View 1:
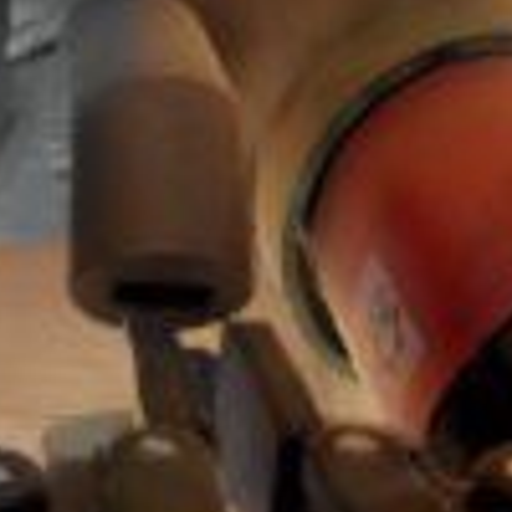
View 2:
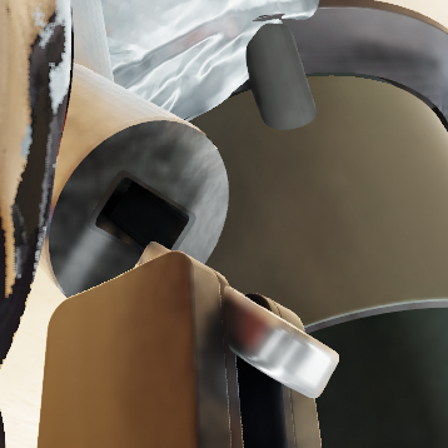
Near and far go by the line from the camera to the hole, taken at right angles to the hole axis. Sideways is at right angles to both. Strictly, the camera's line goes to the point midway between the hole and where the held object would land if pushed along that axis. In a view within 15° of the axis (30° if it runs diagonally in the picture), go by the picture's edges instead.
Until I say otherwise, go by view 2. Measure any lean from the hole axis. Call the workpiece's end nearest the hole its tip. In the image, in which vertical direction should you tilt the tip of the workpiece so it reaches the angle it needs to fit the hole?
Up

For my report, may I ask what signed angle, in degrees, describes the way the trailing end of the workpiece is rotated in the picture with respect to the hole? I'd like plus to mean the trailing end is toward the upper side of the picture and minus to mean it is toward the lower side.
+5°

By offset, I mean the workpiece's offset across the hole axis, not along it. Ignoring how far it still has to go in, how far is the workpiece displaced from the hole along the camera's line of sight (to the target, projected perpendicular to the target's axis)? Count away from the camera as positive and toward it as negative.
-2.3 mm

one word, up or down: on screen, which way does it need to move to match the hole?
up

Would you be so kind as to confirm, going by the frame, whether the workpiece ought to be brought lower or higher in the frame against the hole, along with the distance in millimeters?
Higher, 3.5 mm

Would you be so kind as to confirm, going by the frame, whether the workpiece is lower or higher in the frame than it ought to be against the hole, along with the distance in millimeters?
Lower, 3.5 mm
